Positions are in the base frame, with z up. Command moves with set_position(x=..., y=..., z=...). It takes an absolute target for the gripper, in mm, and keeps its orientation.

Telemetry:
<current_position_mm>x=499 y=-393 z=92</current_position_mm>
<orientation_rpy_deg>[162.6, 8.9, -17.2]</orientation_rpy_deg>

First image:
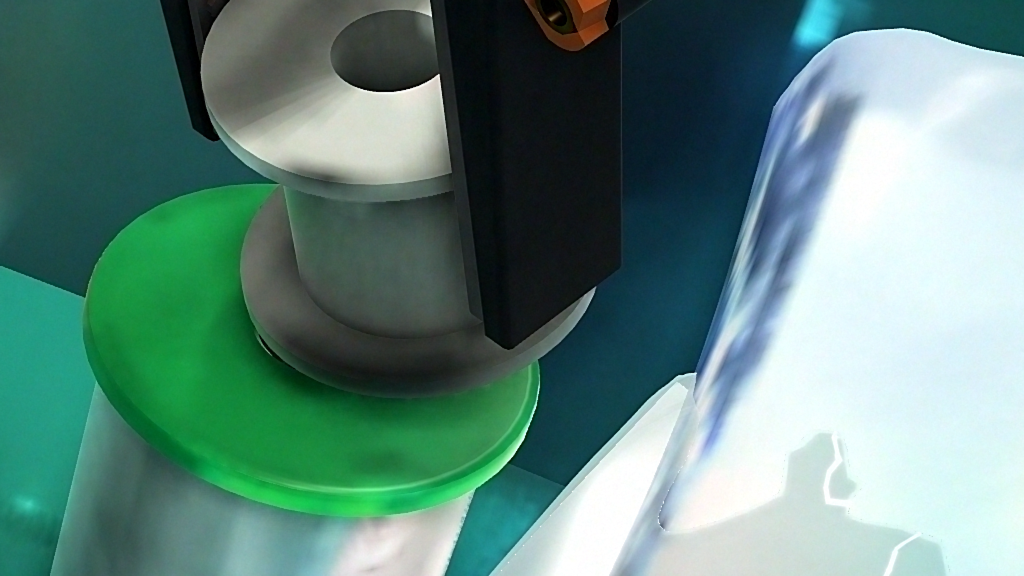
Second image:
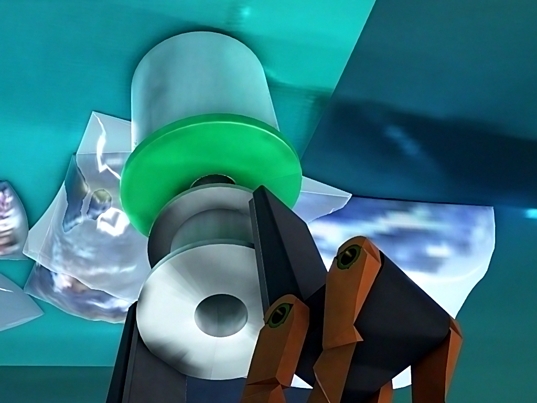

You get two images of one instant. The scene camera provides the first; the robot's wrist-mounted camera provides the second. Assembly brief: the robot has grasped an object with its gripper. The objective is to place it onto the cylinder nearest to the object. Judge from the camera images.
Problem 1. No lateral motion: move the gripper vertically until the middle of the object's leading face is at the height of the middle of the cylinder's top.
set_position(x=499, y=-393, z=77)

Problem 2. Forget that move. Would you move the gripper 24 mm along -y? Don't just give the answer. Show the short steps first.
Now at x=499 y=-393 z=92
Move by x=0 y=-24 z=0
x: 499 + 0 = 499
y: -393 - 24 = -417
z: 92 + 0 = 92
=> set_position(x=499, y=-417, z=92)
